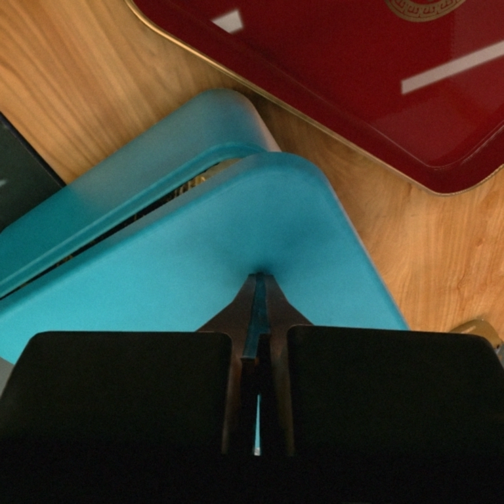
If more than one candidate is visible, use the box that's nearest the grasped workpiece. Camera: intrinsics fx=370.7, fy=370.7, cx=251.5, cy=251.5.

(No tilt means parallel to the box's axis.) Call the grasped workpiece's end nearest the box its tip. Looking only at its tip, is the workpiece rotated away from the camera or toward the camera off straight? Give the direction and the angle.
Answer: Away from the camera, 7°

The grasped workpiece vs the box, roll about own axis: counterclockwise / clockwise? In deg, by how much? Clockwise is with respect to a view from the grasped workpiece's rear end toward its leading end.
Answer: Counterclockwise, 1 degree

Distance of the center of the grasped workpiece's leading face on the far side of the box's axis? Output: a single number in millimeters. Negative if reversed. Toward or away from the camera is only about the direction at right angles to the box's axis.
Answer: -7.9

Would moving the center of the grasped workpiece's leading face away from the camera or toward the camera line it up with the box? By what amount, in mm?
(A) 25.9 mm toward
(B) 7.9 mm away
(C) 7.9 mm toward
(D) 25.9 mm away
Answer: B

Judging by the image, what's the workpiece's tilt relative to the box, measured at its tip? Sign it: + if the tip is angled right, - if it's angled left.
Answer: 10°

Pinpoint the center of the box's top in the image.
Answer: [199, 323]

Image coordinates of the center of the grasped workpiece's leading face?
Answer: [227, 351]

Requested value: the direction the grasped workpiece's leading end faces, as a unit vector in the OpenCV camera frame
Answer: [0.00, -0.64, 0.76]

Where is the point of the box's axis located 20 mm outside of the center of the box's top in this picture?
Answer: [202, 353]

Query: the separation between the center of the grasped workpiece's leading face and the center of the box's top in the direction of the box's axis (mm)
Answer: 25.3 mm

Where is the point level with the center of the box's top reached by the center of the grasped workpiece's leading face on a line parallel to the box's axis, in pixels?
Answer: [222, 313]

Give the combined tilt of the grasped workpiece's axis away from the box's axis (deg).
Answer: 12 degrees
